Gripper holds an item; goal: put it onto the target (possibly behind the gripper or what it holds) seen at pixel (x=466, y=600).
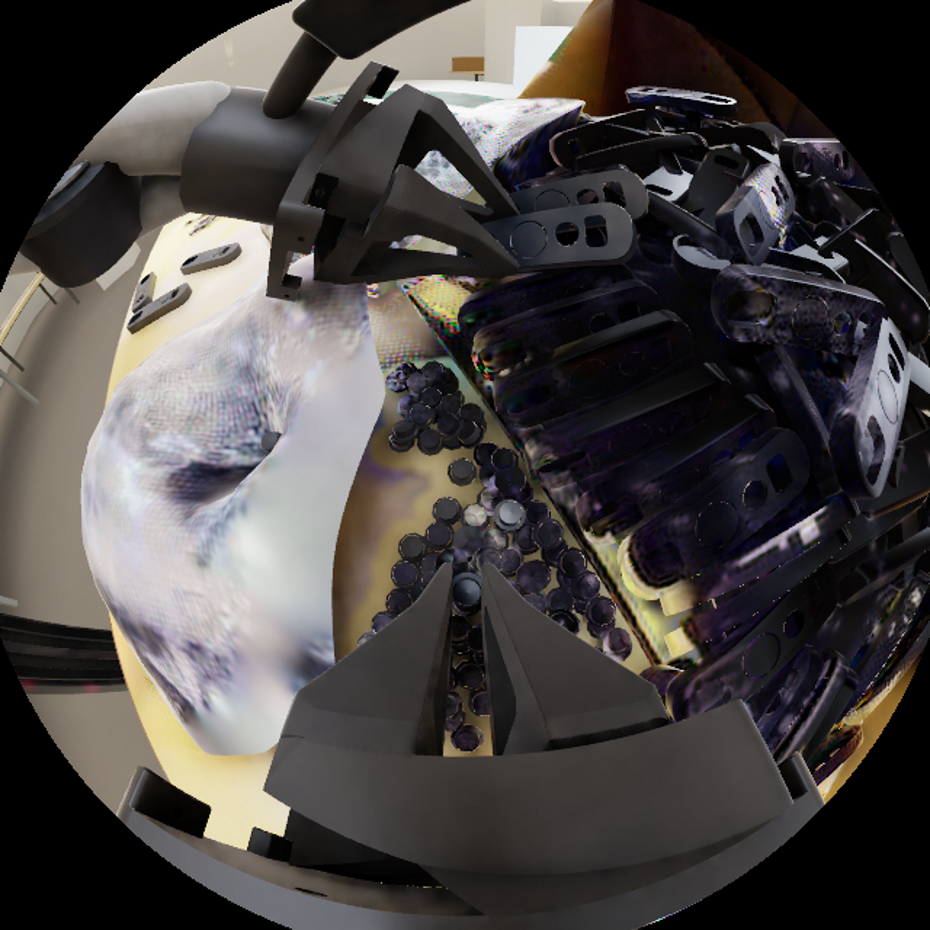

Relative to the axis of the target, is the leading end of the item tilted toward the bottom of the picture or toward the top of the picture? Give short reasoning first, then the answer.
Leading end at [466, 589]
10 mm back along its center line: [467, 596]
If it were straight, that would be at [466, 588]
The difference has a component of 8.0 px toward the bottom of the picture
At about 2.97 px/mm, that's 8.0 / 2.97 = 2.7 mm
Its tail end leans asin(2.7 / 10) = 16° that way, so its leading end points toward the top of the picture
Answer: Up
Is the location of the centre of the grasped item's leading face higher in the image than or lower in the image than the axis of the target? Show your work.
Leading end at [466, 589], target at [466, 600]
Gap along the axis ≈ 10.2 mm
Pushed straight on, it lands at [466, 590]
Its miss has a component of 10.5 px toward the top of the picture
Scale that way ≈ 2.53 px/mm
Offset = 10.5 / 2.53 = 4.2 mm
Answer: Higher
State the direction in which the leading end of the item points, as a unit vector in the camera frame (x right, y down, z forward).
[-0.03, 0.13, 0.99]
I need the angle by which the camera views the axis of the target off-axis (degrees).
0
